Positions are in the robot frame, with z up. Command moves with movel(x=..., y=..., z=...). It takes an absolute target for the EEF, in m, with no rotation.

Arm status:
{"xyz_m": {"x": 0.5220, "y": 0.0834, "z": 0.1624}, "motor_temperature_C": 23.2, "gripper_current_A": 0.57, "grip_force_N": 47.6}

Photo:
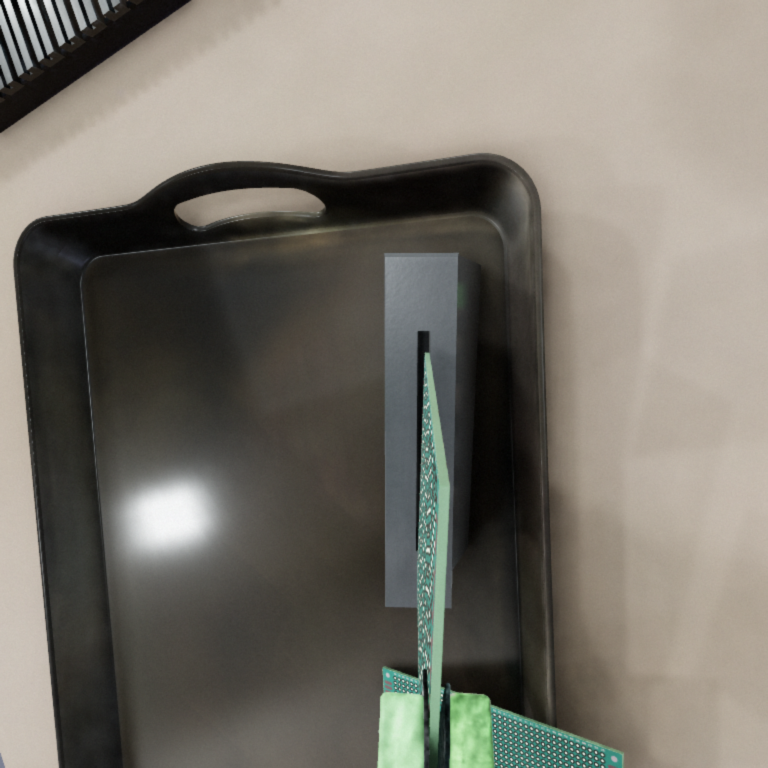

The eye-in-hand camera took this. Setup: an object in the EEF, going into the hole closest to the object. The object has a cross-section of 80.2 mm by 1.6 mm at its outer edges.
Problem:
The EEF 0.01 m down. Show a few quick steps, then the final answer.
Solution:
Now at {"x": 0.5220, "y": 0.0834, "z": 0.1624}
Move by {"x": 0.0000, "y": 0.0000, "z": -0.0100}
x: 0.5220 + 0.0000 = 0.5220
y: 0.0834 + 0.0000 = 0.0834
z: 0.1624 - 0.0100 = 0.1524
Answer: movel(x=0.5220, y=0.0834, z=0.1524)
